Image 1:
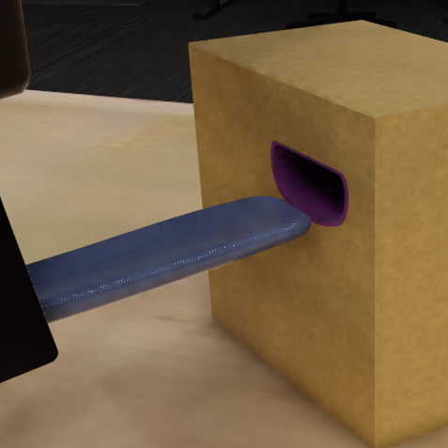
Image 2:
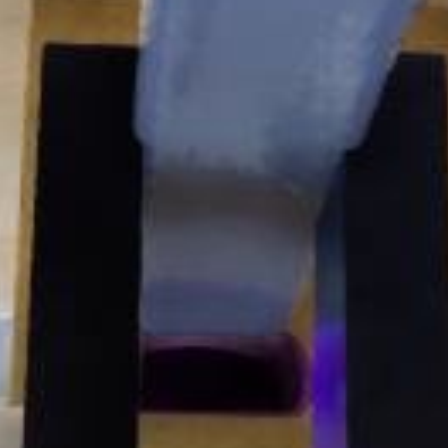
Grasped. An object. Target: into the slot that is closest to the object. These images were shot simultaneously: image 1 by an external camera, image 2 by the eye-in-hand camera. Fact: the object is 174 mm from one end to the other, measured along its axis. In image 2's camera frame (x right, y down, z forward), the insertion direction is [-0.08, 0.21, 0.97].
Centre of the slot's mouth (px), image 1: x=307, y=188
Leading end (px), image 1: x=299, y=212
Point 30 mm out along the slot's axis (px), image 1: x=147, y=223
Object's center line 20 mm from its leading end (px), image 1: x=197, y=246
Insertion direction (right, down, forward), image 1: [0.84, -0.27, 0.47]
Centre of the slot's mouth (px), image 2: x=199, y=363
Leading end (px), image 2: x=203, y=325
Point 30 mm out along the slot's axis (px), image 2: x=206, y=331
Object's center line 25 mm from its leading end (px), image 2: x=214, y=269
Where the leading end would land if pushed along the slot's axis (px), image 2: x=202, y=327
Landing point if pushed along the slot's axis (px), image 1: x=307, y=210

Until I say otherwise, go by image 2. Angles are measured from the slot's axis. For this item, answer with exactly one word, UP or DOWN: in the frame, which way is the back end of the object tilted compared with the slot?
UP

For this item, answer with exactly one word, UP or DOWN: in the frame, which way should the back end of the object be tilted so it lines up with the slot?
DOWN

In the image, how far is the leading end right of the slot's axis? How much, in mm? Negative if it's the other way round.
0.4

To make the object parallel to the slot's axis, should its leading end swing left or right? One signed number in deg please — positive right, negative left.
1

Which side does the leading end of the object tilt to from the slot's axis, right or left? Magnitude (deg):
1° left

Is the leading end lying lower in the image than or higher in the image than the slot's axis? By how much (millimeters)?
4.1 mm higher

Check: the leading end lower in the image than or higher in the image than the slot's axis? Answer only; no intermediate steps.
Higher
